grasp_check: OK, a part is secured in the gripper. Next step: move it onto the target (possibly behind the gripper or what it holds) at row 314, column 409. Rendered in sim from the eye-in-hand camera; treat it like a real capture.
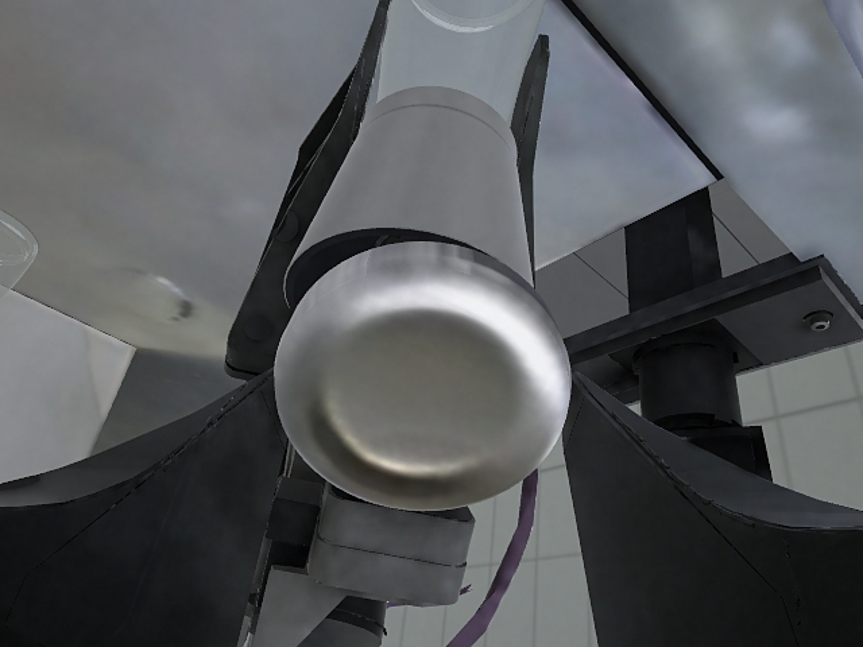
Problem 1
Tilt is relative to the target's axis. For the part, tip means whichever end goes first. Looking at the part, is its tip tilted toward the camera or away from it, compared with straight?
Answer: away
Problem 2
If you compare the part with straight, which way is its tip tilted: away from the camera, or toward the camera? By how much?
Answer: Away from the camera, 28 degrees
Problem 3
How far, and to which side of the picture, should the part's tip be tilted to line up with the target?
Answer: 2° to the right
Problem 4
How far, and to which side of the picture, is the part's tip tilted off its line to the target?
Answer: 2° to the left
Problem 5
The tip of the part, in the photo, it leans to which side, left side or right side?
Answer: left
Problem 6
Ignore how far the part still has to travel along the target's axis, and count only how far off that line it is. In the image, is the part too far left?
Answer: No
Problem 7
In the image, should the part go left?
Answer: Yes
